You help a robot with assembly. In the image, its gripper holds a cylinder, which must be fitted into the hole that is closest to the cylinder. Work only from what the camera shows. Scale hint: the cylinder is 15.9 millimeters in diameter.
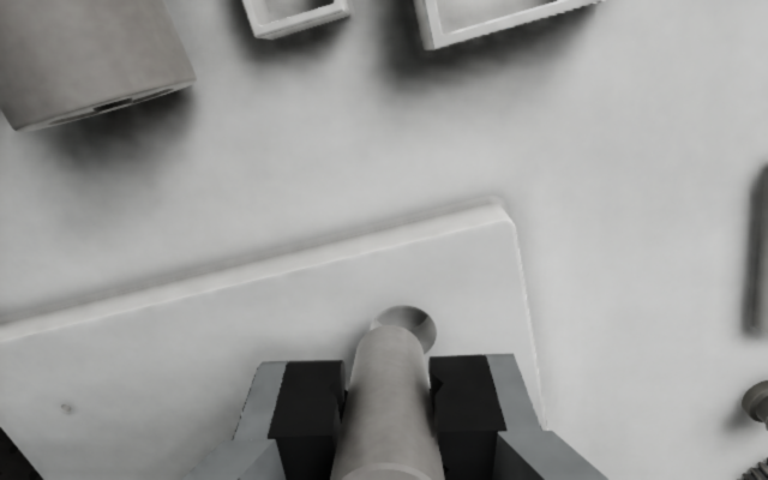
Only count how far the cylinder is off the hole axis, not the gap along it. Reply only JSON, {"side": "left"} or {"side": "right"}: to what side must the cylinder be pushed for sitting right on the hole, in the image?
{"side": "right"}
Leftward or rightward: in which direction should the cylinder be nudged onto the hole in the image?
Rightward
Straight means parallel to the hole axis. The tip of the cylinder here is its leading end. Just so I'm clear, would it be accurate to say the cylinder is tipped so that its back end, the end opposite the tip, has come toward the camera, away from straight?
Yes
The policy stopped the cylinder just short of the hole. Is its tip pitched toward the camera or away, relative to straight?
Its tip is pitched away from the camera.
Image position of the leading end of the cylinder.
(389, 356)
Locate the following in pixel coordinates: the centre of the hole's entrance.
(402, 334)
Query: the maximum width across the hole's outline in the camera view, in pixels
66 px
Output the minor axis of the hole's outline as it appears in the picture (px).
54 px
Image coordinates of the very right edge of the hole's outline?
(436, 333)
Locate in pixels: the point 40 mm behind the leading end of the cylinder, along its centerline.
(387, 472)
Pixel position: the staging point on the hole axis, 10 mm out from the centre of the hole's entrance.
(404, 360)
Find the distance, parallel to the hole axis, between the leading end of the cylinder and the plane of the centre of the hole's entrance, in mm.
8.9 mm
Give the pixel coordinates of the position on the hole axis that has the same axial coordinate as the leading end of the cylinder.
(404, 357)
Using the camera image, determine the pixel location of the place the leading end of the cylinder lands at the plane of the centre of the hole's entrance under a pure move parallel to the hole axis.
(389, 334)
